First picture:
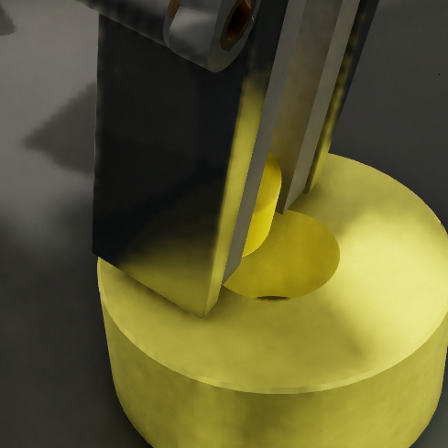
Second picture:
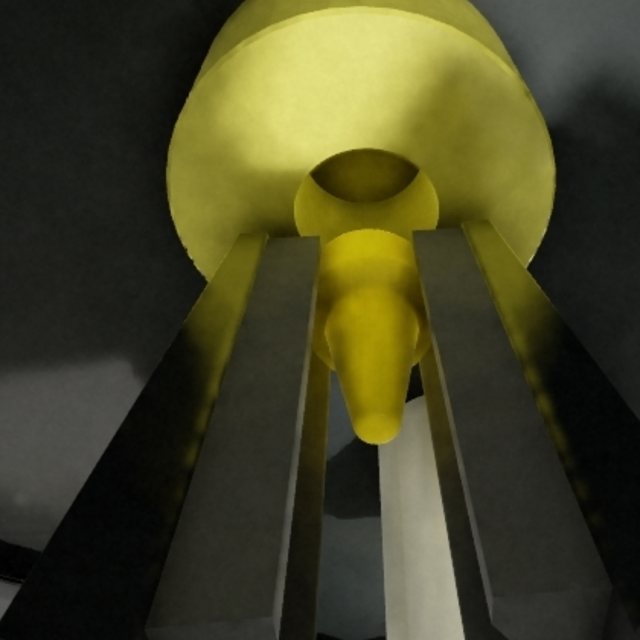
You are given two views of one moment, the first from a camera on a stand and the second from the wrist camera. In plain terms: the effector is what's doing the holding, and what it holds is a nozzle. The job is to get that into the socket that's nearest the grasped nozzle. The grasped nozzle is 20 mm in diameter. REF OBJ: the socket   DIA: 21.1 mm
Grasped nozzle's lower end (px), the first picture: (208, 216)
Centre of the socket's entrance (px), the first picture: (271, 252)
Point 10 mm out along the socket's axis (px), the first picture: (271, 203)
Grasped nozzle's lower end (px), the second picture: (369, 287)
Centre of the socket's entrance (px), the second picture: (367, 215)
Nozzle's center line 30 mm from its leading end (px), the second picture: (376, 406)
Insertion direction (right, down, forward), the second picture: [-0.09, -0.68, 0.73]
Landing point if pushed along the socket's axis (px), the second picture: (369, 278)
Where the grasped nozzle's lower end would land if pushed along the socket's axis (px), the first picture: (209, 226)
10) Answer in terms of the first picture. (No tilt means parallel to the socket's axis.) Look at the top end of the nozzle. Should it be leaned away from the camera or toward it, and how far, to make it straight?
Away from the camera, 7 degrees
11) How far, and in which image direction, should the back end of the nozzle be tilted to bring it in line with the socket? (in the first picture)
10° to the left
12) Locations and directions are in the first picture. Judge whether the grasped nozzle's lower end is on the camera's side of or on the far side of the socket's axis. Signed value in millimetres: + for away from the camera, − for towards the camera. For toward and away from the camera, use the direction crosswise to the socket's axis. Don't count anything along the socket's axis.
6.6
